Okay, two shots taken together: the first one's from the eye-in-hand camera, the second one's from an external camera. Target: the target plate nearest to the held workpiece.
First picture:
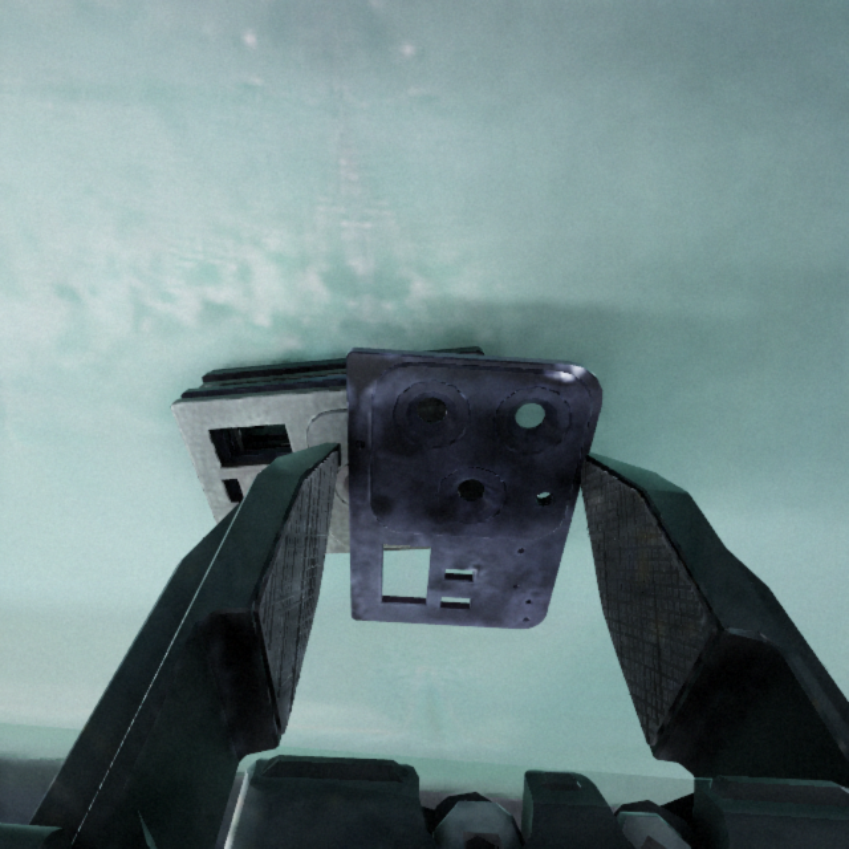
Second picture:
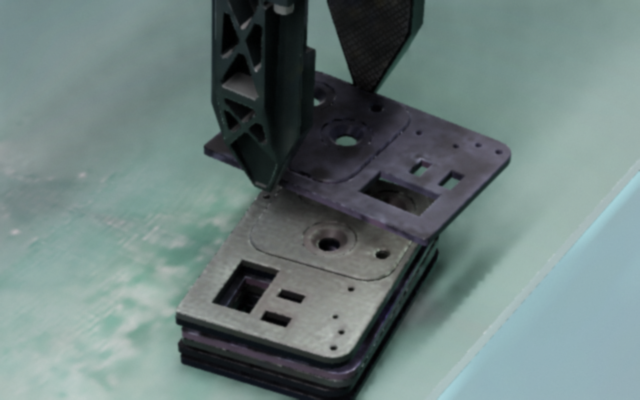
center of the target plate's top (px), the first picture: (399, 485)
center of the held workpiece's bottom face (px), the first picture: (460, 507)
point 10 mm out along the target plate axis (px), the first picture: (395, 511)
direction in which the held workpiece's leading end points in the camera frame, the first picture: [0.02, -0.49, 0.87]
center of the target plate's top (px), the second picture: (343, 219)
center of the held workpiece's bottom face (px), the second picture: (360, 154)
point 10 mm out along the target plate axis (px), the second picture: (343, 192)
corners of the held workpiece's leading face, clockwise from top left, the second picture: (201, 153), (300, 69), (518, 154), (426, 247)
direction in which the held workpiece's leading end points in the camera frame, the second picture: [-0.01, 0.79, 0.62]
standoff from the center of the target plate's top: 12.0 mm
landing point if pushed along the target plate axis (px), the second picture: (360, 187)
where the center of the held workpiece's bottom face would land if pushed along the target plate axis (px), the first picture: (459, 477)
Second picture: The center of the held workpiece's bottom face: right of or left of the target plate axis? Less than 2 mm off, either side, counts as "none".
right
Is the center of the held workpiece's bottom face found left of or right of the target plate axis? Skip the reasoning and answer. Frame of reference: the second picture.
right
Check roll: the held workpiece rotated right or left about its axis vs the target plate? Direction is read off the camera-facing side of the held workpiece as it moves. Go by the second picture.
left
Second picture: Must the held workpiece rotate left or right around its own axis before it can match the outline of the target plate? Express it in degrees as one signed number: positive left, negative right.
-10
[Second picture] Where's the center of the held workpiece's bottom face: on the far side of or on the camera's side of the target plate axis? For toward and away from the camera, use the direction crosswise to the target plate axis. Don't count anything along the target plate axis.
far side
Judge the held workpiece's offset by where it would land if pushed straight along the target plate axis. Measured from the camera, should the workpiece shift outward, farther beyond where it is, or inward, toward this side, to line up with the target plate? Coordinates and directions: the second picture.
Inward
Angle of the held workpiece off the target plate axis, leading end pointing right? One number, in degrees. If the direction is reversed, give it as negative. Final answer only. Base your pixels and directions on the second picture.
-1
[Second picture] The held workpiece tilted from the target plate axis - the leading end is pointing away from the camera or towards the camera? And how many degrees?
towards, 1°
